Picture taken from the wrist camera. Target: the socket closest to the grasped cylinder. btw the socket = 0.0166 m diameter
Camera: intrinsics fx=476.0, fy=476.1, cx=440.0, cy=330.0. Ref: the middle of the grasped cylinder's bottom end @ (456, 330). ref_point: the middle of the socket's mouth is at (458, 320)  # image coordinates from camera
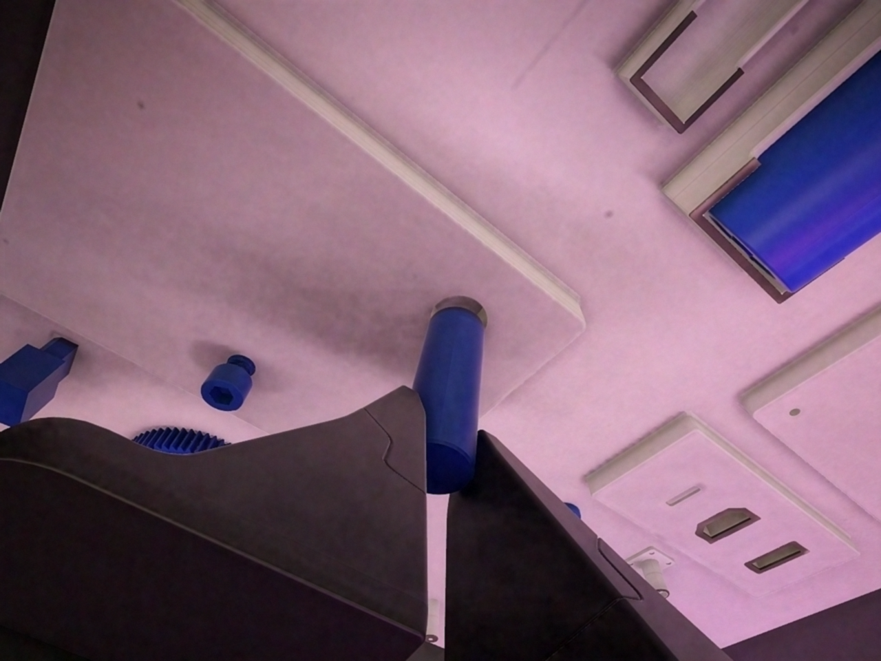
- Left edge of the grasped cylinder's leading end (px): (427, 328)

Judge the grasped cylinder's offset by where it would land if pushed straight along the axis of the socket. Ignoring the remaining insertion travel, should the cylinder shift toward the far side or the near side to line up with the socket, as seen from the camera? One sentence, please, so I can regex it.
It should shift toward the far side.

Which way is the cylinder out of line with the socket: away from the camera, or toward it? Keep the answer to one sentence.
It is out of line toward the camera.

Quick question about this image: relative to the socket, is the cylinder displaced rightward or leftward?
It's displaced leftward.

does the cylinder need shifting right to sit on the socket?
yes
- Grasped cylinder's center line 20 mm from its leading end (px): (449, 374)
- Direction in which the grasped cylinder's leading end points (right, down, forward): [0.12, -0.55, 0.82]

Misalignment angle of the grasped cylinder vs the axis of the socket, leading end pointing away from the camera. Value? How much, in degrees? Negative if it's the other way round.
-0.4
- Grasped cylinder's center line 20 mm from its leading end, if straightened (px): (454, 374)
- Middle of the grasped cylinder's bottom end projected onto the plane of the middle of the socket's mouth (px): (456, 315)
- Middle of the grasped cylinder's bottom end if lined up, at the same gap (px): (458, 335)

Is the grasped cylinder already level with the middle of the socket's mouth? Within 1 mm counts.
No
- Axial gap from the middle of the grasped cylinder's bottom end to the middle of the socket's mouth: 8.1 mm

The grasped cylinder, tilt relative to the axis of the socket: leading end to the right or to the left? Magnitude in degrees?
4.1 degrees right

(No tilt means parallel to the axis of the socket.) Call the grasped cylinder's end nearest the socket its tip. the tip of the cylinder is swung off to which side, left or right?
right
